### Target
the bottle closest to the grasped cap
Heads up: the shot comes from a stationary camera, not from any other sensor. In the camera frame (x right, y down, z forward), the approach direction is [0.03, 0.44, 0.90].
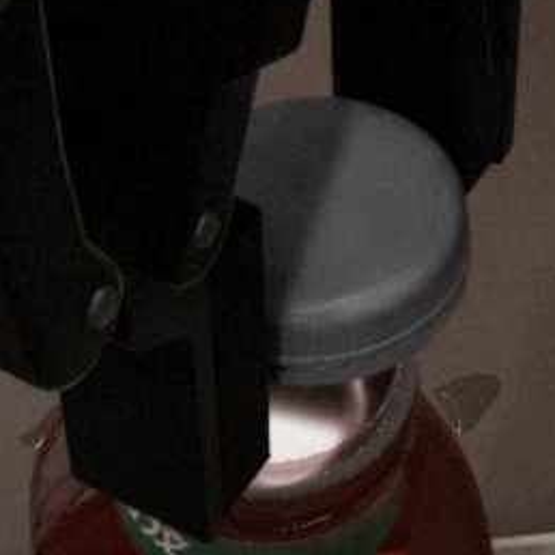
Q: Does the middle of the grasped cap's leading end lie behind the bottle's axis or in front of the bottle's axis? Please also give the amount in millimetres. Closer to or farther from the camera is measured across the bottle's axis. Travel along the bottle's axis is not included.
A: 2 mm behind
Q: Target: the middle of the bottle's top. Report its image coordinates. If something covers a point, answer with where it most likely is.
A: [267, 304]
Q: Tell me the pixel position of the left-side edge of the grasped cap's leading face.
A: [156, 263]
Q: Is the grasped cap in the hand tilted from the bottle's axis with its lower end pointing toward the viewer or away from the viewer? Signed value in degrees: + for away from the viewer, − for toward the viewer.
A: -9.8
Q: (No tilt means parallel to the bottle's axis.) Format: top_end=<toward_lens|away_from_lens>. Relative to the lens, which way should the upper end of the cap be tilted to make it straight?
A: top_end=toward_lens
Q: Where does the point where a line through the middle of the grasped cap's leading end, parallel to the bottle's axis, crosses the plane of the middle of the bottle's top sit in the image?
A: [309, 290]
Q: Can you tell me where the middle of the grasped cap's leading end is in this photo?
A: [311, 264]
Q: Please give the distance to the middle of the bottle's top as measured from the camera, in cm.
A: 31.9 cm
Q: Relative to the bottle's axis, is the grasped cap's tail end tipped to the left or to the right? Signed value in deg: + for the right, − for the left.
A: -5.3
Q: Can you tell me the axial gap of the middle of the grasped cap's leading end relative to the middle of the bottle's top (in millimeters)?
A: 7
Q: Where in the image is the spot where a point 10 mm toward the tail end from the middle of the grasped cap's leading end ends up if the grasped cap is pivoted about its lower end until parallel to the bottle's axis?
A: [315, 222]
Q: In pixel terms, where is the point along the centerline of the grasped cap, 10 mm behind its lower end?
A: [308, 211]
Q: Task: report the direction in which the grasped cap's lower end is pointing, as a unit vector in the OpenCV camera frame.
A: [0.11, 0.59, 0.80]
